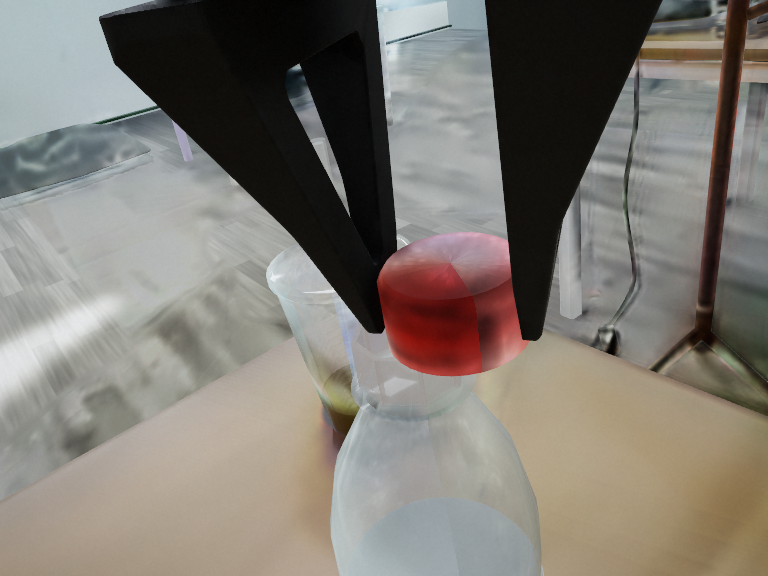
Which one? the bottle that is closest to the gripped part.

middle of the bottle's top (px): [405, 329]
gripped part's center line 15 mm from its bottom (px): [450, 271]
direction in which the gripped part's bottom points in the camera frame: [0.17, 0.86, 0.48]
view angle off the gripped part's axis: 57°
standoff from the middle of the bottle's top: 5 mm
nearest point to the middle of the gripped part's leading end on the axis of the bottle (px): [403, 311]
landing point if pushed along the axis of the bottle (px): [460, 350]
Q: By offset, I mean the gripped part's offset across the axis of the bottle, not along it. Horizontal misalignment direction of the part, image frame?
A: right
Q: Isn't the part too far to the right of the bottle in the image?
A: Yes
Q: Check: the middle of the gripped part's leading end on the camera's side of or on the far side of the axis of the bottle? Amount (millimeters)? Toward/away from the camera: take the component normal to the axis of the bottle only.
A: camera's side, 11 mm
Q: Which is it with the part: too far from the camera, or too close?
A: Too close to the camera, 11 mm.
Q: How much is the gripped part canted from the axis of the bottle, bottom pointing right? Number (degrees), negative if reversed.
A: 1
